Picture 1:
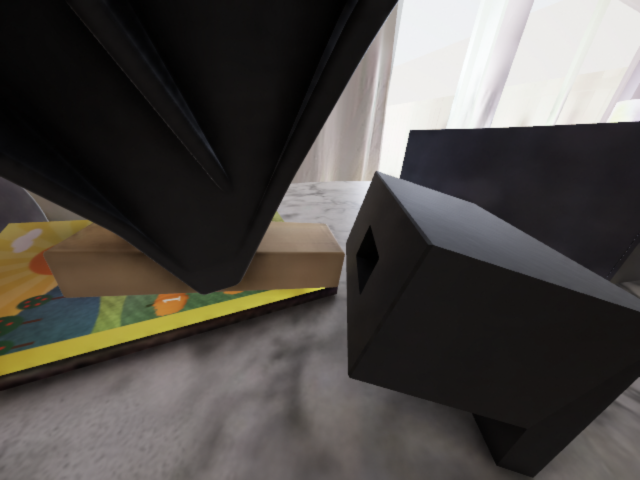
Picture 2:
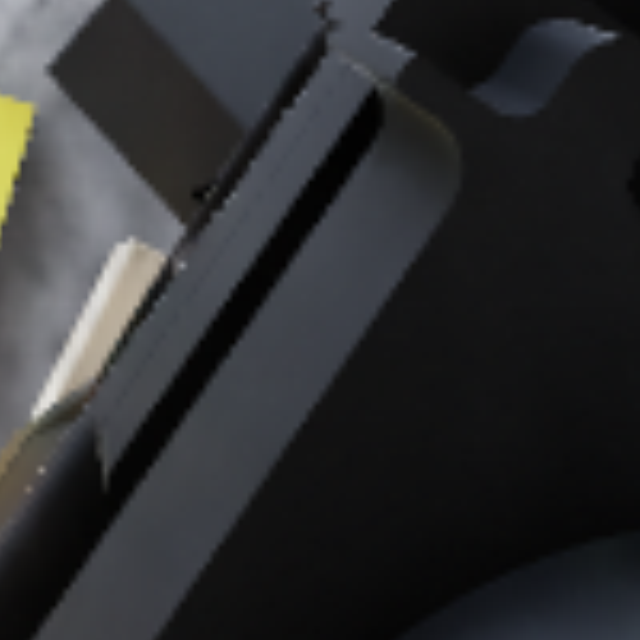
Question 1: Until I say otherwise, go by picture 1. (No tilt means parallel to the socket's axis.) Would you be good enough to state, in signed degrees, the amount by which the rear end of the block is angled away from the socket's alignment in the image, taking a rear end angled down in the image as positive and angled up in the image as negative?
+16°
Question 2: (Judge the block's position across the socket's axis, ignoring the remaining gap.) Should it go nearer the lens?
Yes
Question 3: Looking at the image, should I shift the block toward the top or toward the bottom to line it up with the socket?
Shift it toward the top of the image.
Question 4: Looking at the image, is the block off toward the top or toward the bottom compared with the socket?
It's off toward the bottom of the image.
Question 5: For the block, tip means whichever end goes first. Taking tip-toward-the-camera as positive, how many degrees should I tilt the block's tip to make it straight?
13 degrees
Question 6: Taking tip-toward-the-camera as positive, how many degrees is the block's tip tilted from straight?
-13 degrees
